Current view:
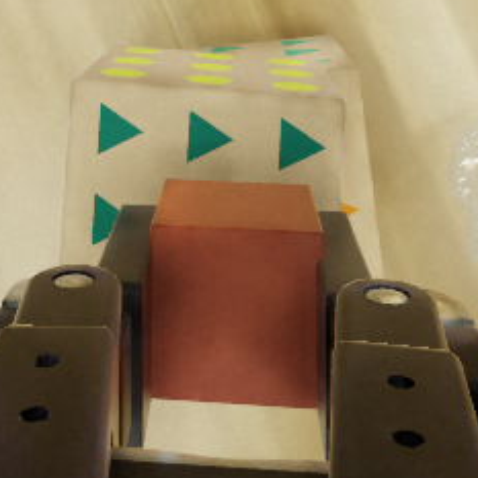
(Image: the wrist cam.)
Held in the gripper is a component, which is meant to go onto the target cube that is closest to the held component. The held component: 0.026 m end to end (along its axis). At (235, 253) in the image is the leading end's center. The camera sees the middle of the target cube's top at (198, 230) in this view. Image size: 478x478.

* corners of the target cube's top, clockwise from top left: (70, 79), (346, 102), (331, 387), (52, 355)
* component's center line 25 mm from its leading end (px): (235, 314)
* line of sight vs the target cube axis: 18 degrees
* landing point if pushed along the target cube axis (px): (236, 222)

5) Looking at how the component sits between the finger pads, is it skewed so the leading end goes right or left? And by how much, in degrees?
0 degrees

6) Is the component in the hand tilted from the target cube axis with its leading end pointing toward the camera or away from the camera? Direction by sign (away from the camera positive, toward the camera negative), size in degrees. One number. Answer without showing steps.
0

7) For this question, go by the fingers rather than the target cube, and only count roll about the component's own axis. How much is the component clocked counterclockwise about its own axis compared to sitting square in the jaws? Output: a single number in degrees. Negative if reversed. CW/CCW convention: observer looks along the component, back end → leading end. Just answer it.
0

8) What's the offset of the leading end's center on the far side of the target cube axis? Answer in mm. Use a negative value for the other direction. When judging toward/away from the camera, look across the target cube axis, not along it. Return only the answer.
-2

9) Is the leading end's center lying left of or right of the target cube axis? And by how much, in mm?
right, 7 mm

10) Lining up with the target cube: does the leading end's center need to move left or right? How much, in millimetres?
left, 7 mm

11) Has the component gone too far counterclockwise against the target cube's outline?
Yes
